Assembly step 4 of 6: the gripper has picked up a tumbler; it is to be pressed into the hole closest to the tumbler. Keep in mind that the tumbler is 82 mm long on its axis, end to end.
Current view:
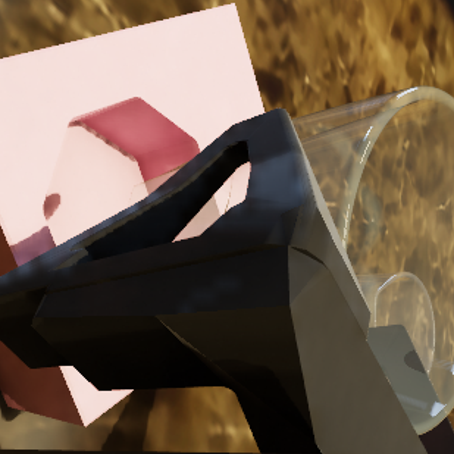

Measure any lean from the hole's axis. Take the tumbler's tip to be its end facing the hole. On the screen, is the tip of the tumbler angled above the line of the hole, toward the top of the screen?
Yes
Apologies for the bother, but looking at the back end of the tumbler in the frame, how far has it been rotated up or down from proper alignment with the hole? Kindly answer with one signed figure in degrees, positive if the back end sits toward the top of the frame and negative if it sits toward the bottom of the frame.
-4°
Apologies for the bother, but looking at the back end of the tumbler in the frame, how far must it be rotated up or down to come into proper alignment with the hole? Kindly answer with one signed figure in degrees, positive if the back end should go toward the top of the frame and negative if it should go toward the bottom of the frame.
+4°
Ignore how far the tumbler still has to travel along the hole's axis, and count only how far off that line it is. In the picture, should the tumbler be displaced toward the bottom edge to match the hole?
No
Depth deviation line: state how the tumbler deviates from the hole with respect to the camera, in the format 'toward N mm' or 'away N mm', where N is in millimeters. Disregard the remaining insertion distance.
away 12 mm
